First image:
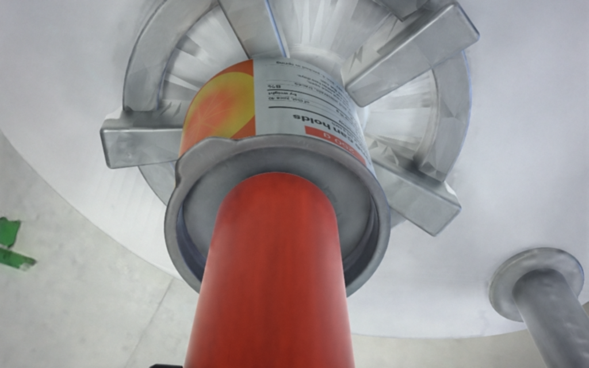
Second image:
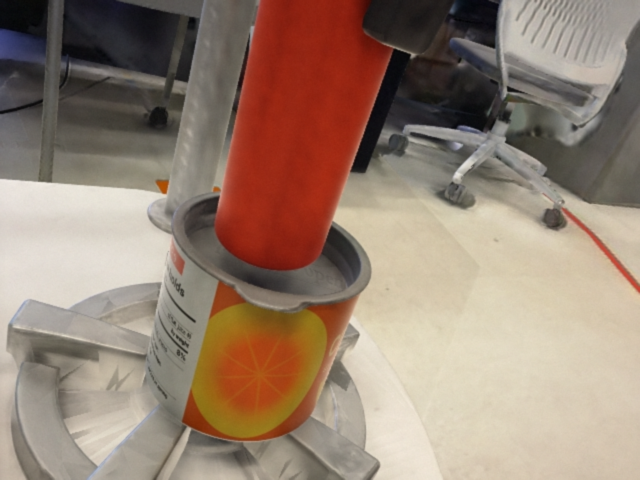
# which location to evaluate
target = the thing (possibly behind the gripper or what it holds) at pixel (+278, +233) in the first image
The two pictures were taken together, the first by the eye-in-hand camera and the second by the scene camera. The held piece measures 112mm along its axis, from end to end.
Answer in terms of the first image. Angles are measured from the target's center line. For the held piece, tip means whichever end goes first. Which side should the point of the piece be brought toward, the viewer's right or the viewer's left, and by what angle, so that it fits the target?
The viewer's left, 2°
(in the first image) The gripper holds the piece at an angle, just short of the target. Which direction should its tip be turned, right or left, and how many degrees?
Left, 2 degrees
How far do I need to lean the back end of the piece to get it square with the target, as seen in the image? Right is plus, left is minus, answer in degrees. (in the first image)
2°
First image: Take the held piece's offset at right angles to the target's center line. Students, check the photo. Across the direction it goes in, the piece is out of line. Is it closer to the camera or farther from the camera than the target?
Closer
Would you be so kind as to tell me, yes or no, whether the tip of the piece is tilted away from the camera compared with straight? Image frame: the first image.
Yes
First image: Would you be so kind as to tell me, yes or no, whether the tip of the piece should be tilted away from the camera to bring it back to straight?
No
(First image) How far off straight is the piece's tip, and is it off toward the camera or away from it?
7°, away from the camera
